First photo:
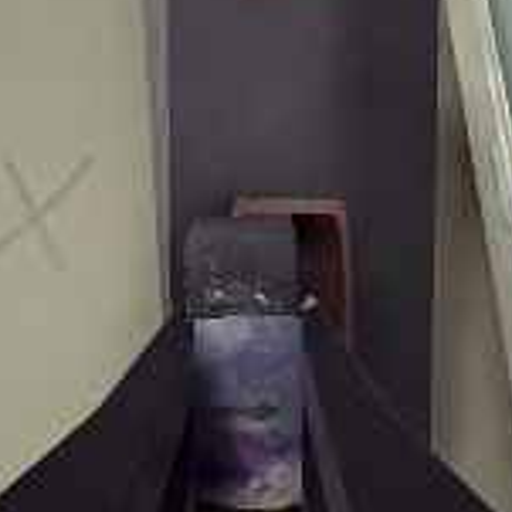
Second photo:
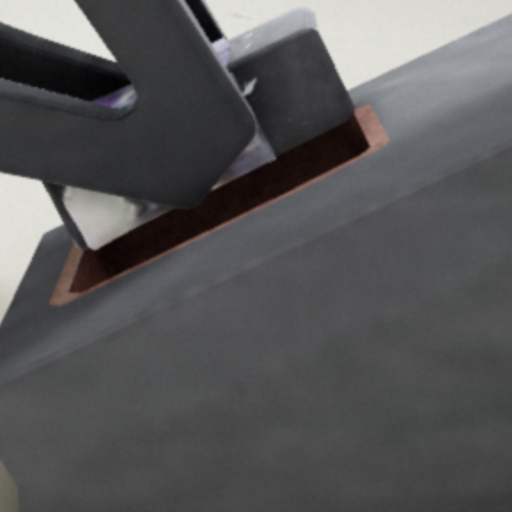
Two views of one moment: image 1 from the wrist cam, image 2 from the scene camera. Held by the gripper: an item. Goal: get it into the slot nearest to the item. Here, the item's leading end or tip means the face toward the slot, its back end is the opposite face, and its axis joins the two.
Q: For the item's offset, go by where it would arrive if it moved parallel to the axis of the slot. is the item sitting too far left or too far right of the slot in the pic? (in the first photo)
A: too far left
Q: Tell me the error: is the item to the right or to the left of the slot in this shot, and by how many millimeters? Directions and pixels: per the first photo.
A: To the left, 6.7 millimeters
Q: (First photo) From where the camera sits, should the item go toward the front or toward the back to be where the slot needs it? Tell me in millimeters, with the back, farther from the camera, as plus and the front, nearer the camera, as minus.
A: +0.9 mm
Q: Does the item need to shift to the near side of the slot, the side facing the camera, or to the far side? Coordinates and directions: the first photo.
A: far
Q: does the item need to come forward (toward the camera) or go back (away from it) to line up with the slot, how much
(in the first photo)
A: back, 0.9 mm
